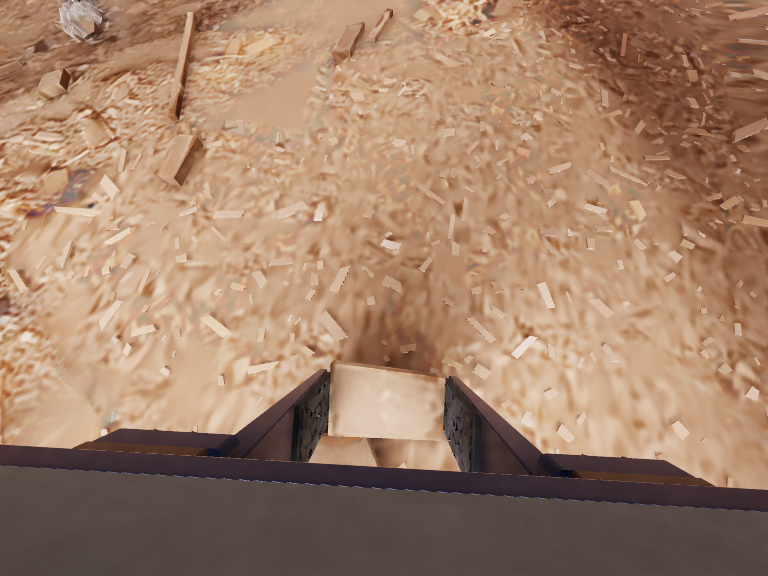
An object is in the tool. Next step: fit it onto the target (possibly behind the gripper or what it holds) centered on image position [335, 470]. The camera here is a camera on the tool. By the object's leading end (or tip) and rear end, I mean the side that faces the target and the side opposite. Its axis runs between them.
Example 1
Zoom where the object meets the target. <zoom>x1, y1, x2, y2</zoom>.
<zoom>170, 146, 600, 576</zoom>
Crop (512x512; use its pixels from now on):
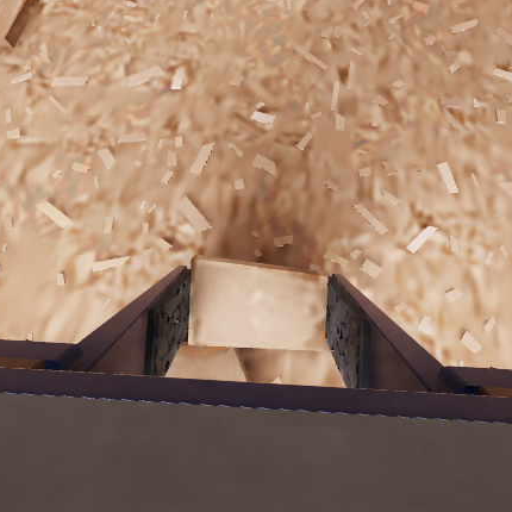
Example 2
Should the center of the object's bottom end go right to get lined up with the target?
no
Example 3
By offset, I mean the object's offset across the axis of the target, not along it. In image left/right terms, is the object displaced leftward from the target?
No
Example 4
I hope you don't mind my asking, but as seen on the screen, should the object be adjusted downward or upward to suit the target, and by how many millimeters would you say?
Downward, 32.8 mm
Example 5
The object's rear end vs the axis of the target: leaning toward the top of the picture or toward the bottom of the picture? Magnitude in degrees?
down, 18°
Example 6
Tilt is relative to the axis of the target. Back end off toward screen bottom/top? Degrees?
Toward screen bottom, 18°
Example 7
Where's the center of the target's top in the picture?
x=196, y=386
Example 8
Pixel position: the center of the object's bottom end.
x=258, y=298
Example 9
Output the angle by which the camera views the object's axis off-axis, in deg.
16°
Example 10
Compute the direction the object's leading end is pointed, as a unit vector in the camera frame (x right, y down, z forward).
[0.02, 0.07, 1.00]
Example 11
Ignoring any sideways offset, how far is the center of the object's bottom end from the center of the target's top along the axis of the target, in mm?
Unclear from nearly end-on: probably 0 to 17 mm. A side view would help.
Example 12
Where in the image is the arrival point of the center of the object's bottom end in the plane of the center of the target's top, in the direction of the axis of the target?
x=258, y=298
